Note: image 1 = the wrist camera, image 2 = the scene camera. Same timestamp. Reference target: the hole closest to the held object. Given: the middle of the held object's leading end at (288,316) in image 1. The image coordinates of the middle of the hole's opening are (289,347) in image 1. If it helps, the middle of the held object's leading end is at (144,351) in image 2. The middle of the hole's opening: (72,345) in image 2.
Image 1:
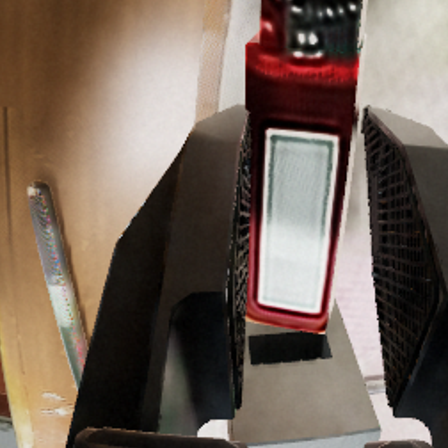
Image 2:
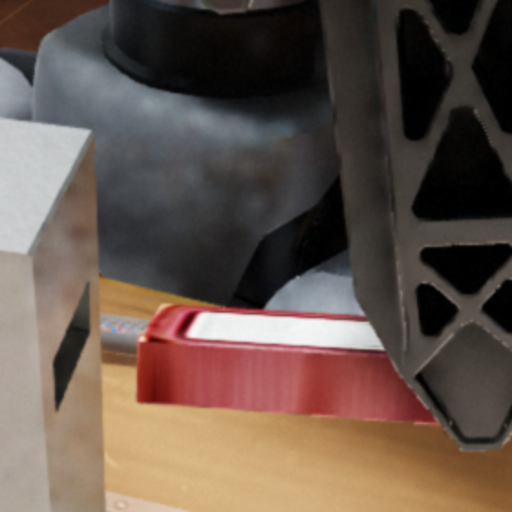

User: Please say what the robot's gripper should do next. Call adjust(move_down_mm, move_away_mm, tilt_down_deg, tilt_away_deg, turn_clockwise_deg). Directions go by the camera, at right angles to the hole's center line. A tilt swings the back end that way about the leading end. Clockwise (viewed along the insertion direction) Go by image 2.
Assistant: adjust(0.7, -0.2, 5, 4, -23)
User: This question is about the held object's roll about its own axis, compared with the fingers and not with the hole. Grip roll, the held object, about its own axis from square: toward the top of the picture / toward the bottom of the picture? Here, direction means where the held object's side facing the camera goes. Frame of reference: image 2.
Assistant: up
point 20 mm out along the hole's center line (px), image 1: (292,283)
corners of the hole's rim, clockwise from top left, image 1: (246,335), (324,329), (333,358), (251,365)
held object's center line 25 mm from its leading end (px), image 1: (294,233)
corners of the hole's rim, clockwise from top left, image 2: (88,279), (90,330), (55,415), (52,362)
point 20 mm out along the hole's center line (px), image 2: (203,364)
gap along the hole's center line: 10.8 mm
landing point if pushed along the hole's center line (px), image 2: (73,340)
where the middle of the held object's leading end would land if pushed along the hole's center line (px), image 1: (287,348)
